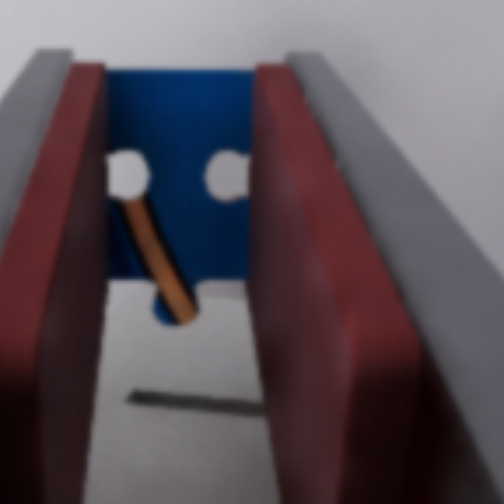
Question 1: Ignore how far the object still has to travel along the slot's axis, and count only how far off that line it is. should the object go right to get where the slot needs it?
yes

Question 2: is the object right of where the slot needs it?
no

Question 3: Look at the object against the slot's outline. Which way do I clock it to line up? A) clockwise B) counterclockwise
A

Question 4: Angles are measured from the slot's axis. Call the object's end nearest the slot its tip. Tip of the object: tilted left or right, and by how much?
Left by 4°

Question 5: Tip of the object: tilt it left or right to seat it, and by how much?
Right by 4°

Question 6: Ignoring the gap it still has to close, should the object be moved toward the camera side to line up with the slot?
No

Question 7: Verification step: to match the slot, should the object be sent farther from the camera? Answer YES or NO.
YES
